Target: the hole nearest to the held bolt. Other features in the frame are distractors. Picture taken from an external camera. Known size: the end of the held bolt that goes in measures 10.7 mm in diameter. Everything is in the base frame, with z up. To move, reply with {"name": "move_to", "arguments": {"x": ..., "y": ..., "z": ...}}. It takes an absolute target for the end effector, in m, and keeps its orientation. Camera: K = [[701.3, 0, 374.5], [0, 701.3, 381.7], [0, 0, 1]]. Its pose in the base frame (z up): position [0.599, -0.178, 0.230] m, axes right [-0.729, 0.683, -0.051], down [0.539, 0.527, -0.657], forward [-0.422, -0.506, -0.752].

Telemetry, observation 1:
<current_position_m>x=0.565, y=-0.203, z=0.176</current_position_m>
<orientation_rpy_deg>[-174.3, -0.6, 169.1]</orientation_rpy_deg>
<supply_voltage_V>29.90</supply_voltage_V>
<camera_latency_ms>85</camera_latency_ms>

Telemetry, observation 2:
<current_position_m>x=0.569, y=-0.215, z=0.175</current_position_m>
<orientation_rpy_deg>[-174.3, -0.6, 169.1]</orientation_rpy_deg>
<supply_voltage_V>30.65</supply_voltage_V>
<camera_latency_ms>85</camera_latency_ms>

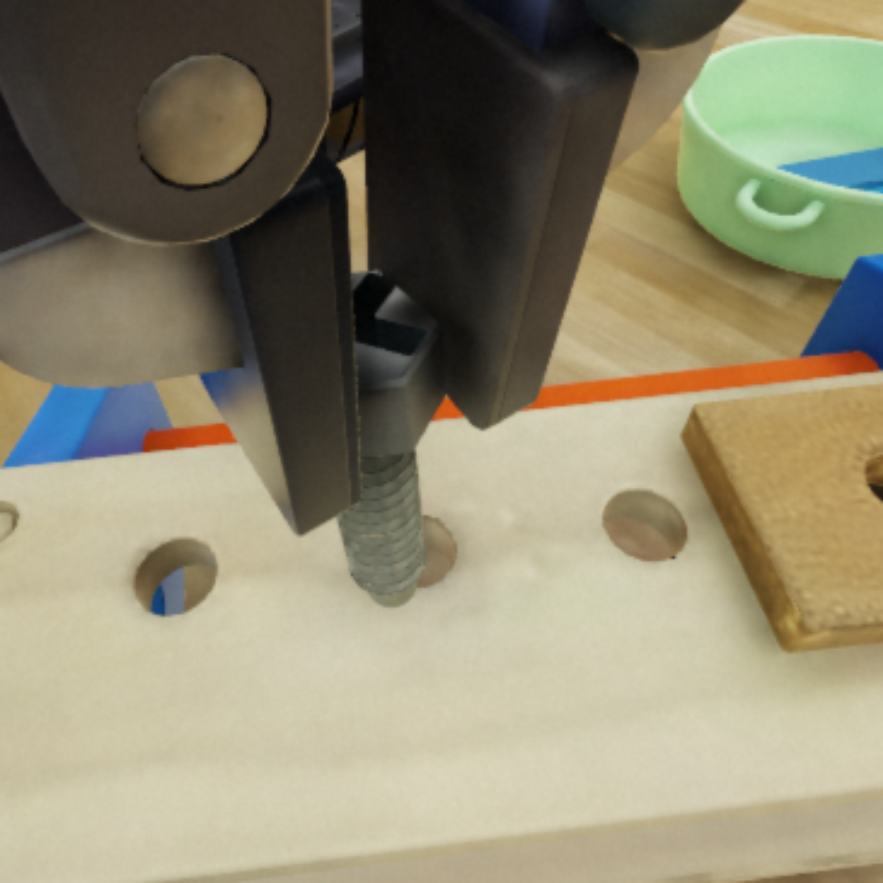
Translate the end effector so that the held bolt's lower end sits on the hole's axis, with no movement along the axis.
{"name": "move_to", "arguments": {"x": 0.558, "y": -0.221, "z": 0.175}}

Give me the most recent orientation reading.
[-174.3, -0.6, 169.1]
